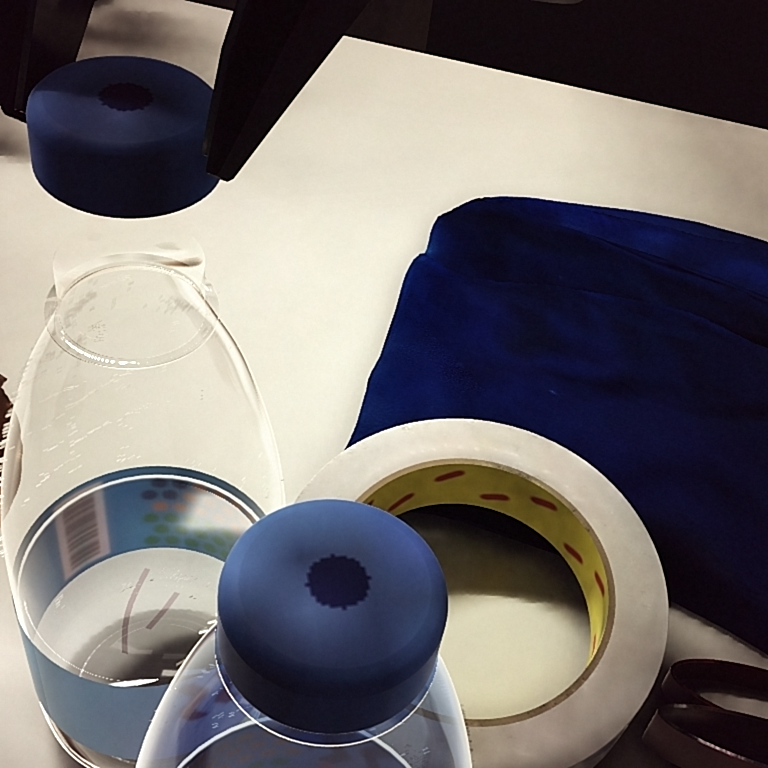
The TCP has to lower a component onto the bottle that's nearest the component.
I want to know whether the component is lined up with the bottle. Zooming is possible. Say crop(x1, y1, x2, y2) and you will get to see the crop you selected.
crop(0, 30, 420, 450)
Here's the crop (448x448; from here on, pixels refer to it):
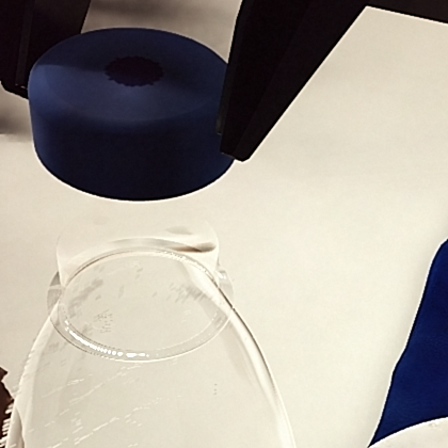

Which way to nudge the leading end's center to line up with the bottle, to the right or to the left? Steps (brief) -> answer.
Leading end at (138, 143), bottle at (141, 293)
Gap along the axis ≈ 30.2 mm
Pushed straight on, it lands at (147, 287)
Its miss has a component of 5.7 px to the right
Scale that way ≈ 5.76 px/mm
Offset = 5.7 / 5.76 = 1.0 mm
So: left

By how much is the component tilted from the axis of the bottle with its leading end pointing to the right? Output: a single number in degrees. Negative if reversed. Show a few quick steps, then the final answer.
Leading end at (138, 143)
10 mm back along its center line: (135, 88)
If it were straight, that would be at (134, 88)
The difference has a component of 1.0 px to the right
At about 6.69 px/mm, that's 1.0 / 6.69 = 0.1 mm
Its rear end leans asin(0.1 / 10) = 1° that way, so its leading end points to the left
So: -1

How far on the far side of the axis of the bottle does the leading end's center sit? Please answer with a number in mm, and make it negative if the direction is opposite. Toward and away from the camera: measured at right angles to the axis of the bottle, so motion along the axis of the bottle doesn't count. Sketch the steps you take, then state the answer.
Leading end at (138, 143), bottle at (141, 293)
Gap along the axis ≈ 30.2 mm
Pushed straight on, it lands at (147, 287)
Its miss has a component of 5.6 px further from the camera
Scale that way ≈ 3.66 px/mm
Offset = 5.6 / 3.66 = 1.5 mm
So: 1.5
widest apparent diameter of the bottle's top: 187 px
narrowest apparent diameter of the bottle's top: 119 px
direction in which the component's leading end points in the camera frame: [-0.13, 0.70, 0.70]
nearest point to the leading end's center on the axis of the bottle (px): (132, 149)
